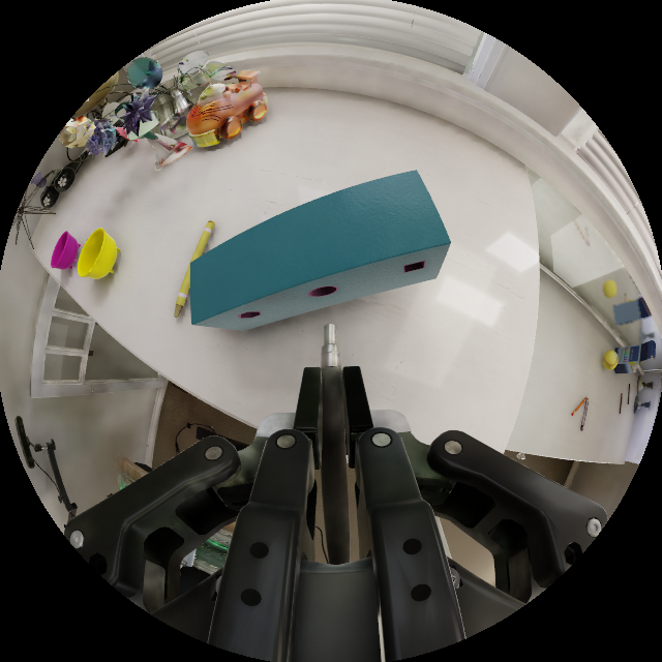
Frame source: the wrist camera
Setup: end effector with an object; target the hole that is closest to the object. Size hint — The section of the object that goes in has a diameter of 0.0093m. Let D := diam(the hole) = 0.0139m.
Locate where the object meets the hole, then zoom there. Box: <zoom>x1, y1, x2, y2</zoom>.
<zoom>270, 280, 390, 400</zoom>
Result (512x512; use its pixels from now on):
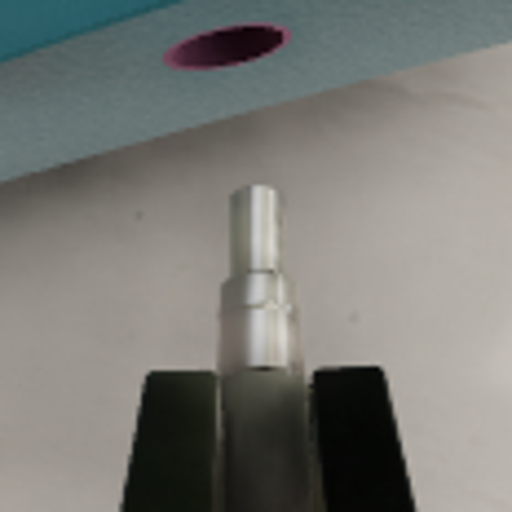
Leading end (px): (257, 195)
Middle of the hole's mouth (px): (227, 48)
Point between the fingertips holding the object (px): (269, 458)
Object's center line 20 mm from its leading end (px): (262, 363)
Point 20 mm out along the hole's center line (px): (260, 213)
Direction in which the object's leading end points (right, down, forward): [-0.03, -0.90, 0.43]
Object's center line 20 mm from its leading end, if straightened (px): (291, 367)
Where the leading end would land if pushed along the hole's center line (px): (227, 48)
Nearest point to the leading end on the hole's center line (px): (256, 195)
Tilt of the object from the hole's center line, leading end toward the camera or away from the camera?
Away
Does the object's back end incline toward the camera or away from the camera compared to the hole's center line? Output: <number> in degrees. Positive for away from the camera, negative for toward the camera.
-18.3
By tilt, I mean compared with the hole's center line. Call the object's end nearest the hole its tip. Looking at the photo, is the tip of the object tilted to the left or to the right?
To the right.
